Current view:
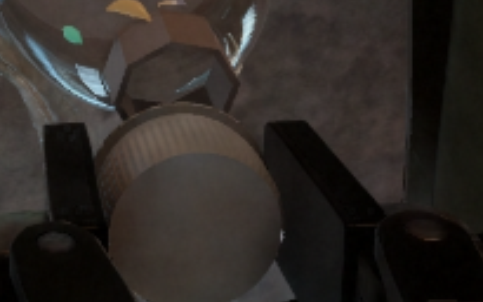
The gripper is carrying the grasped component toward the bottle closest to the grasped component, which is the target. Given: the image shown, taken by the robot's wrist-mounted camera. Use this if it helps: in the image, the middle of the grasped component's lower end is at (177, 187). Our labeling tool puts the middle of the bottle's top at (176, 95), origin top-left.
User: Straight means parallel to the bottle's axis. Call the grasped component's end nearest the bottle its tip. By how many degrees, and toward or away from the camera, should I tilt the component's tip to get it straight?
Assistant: 15 degrees, toward the camera.
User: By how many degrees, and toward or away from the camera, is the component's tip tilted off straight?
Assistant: 15 degrees, away from the camera.
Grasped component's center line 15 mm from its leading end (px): (194, 231)
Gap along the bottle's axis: 24.5 mm
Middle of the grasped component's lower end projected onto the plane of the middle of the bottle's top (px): (150, 101)
